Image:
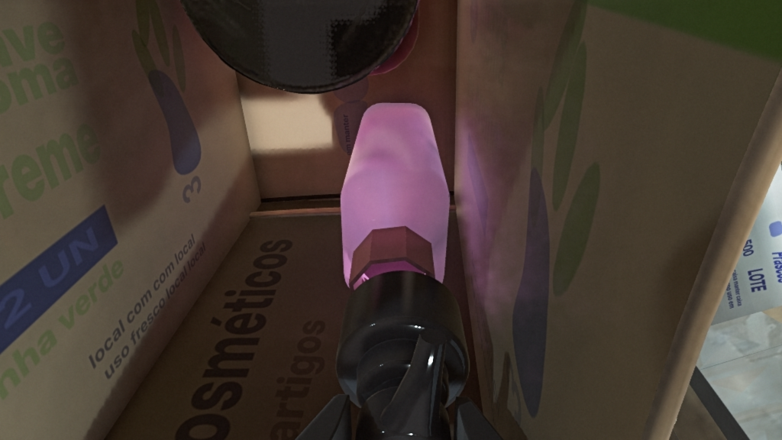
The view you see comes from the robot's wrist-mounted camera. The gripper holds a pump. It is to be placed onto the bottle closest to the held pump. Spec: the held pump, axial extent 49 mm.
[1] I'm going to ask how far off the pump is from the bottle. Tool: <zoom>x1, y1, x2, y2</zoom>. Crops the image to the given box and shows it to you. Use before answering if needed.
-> <zoom>270, 130, 580, 440</zoom>
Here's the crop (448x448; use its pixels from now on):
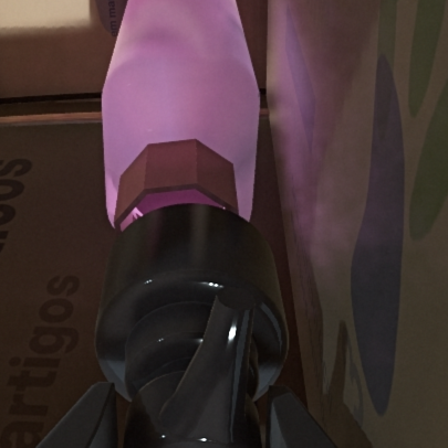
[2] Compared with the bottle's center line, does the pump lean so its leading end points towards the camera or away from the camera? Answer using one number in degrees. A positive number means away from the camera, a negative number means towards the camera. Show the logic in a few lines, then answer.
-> Leading end at (190,275)
30 mm back along its center line: (191,385)
If it were straight, that would be at (192,392)
The difference has a component of 7.5 px towards the camera
At about 4.08 px/mm, that's 7.5 / 4.08 = 1.8 mm
Its tail end leans asin(1.8 / 30) = 3° that way, so its leading end points away from the camera
=> 3
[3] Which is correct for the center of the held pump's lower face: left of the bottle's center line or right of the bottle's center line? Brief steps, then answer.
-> Leading end at (190,275), bottle at (178,237)
Gap along the axis ≈ 12.0 mm
Pushed straight on, it lands at (190,239)
Its miss has a component of 11.3 px right
Scale that way ≈ 4.49 px/mm
Offset = 11.3 / 4.49 = 2.5 mm
=> Right
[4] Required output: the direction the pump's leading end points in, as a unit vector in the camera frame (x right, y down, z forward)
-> [0.01, -0.43, 0.90]
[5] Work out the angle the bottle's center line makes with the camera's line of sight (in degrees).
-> 38°
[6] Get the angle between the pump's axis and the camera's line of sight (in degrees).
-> 37°
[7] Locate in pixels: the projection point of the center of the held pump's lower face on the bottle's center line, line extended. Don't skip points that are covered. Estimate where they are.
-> (178,273)
